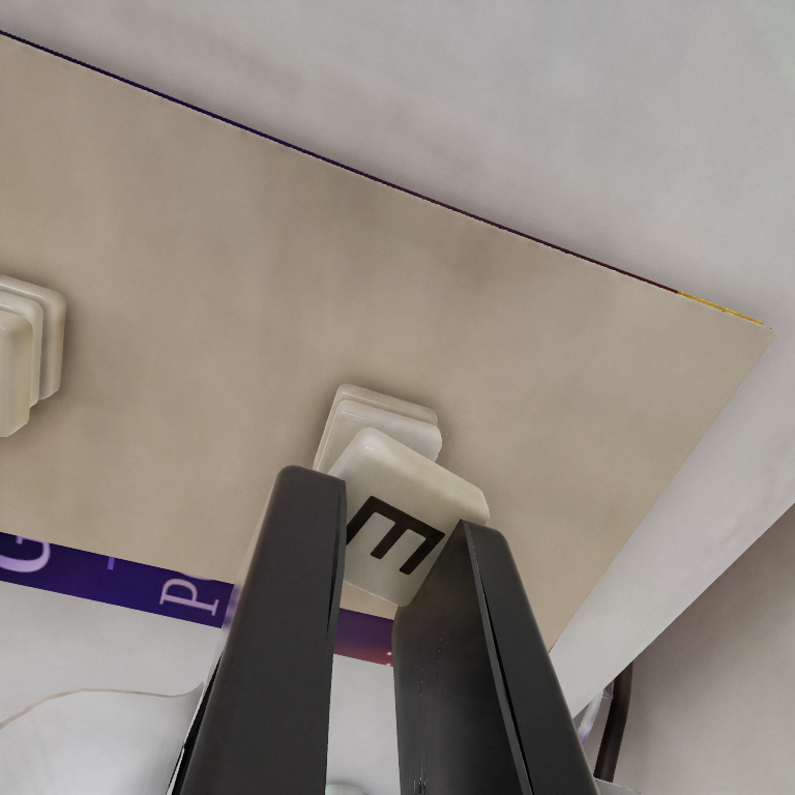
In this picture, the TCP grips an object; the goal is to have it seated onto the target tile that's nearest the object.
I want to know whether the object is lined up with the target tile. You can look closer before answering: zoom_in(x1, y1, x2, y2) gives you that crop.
zoom_in(180, 230, 620, 670)
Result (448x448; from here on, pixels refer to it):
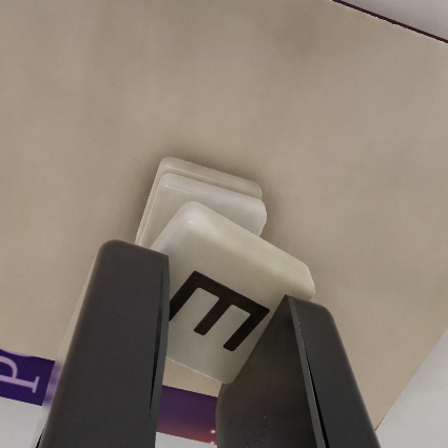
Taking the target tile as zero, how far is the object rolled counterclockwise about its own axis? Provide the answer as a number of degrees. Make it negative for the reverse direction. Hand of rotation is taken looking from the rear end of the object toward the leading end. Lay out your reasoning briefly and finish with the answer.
Across its leading end, its midline runs from (145, 252) to (268, 316)
Matched to the target tile, that would run from (137, 268) to (278, 302)
So it's rolled about 16° clockwise
Answer: -16
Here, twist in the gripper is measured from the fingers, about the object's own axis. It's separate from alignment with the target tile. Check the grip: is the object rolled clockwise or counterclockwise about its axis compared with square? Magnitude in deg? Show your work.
Across its leading end, its midline runs from (145, 252) to (268, 316)
Square in the fingers, that would run from (138, 264) to (276, 305)
So it's rolled about 12° clockwise
Answer: Clockwise, 12°
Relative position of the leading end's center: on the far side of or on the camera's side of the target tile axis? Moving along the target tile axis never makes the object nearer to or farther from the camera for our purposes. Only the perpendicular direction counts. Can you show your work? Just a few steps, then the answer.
Leading end at (209, 285), target tile at (198, 245)
Gap along the axis ≈ 20.7 mm
Pushed straight on, it lands at (208, 207)
Its miss has a component of 38.5 px towards the camera
Scale that way ≈ 5.02 px/mm
Offset = 38.5 / 5.02 = 7.7 mm
Answer: Camera's side
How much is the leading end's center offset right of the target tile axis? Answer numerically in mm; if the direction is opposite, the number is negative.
1.6
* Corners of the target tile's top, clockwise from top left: (160, 182), (271, 214), (232, 301), (130, 274)
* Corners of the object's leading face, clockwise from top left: (188, 194), (313, 267), (227, 361), (106, 304)
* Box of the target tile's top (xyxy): [130, 182, 271, 301]
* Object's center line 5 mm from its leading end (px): (211, 312)
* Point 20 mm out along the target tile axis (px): (197, 327)
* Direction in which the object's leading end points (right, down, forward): [-0.06, -0.43, 0.90]
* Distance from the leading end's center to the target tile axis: 7.8 mm
